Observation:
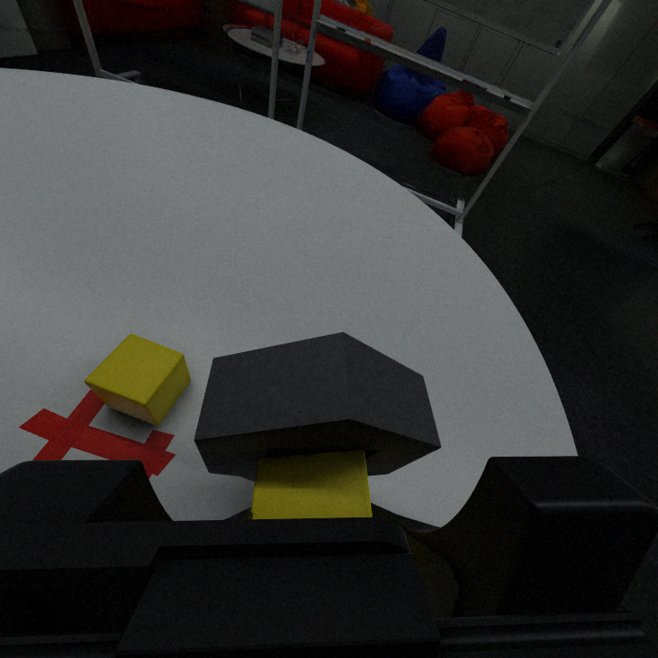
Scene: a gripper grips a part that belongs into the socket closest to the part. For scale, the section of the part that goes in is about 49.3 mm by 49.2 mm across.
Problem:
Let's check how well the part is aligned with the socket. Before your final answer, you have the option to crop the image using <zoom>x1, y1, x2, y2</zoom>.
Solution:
<zoom>200, 400, 410, 610</zoom>
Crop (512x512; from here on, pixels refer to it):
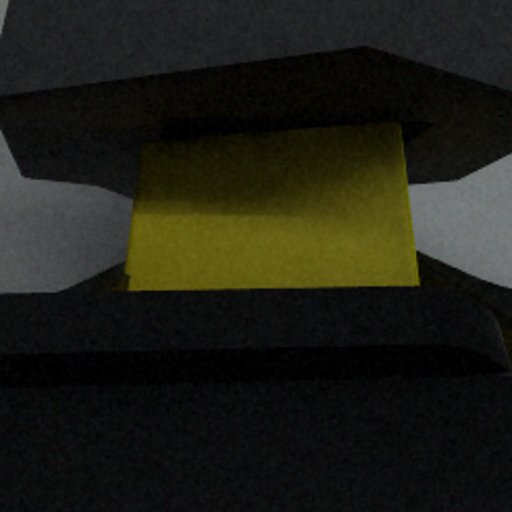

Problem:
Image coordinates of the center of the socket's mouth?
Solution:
[279, 151]

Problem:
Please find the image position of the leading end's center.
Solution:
[283, 172]

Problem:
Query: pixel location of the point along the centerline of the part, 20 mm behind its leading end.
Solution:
[284, 283]

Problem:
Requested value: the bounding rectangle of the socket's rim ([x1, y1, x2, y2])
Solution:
[150, 116, 436, 175]

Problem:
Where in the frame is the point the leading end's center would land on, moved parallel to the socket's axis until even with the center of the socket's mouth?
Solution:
[283, 151]

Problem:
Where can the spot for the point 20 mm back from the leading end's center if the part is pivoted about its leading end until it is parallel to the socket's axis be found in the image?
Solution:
[285, 285]

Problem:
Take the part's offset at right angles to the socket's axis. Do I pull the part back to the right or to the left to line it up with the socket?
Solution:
left

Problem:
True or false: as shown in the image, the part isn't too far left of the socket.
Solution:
True

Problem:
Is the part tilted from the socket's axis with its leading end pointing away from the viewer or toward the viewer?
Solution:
away

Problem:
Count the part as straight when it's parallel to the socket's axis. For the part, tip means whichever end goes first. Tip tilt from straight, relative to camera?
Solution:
8° away from the camera.

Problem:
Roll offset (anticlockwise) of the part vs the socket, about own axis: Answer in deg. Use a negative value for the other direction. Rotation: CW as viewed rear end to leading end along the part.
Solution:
18

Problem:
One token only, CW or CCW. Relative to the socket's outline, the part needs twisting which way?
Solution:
CW

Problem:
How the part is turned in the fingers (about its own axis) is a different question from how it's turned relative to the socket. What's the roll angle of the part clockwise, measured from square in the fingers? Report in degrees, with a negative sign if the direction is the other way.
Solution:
-8

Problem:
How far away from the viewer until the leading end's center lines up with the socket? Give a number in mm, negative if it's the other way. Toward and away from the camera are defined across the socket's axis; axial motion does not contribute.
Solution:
-0.6

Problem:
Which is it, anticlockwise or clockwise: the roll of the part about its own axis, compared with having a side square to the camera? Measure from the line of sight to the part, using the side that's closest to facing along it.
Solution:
anticlockwise
